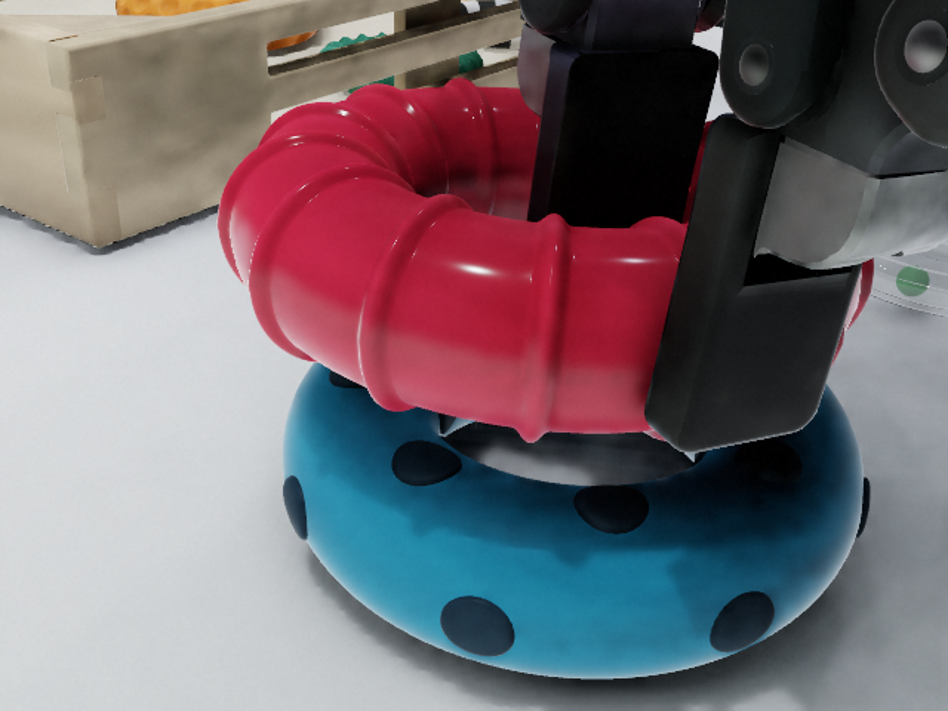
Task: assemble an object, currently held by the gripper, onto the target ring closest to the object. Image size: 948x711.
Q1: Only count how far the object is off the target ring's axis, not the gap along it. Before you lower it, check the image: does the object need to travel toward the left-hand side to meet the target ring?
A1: No
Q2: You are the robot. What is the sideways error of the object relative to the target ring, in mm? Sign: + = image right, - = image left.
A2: -7 mm
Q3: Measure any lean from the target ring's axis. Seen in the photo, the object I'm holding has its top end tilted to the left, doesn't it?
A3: No
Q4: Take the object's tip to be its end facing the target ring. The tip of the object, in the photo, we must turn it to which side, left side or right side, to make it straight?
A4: right
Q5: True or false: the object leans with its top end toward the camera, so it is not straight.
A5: False
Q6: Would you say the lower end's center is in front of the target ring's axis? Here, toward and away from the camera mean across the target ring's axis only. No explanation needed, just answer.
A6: yes
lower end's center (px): [532, 315]
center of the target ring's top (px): [574, 367]
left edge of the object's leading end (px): [281, 284]
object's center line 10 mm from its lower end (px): [540, 257]
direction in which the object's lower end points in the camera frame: [-0.09, 0.88, 0.46]
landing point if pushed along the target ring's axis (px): [529, 369]
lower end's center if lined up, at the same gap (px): [579, 313]
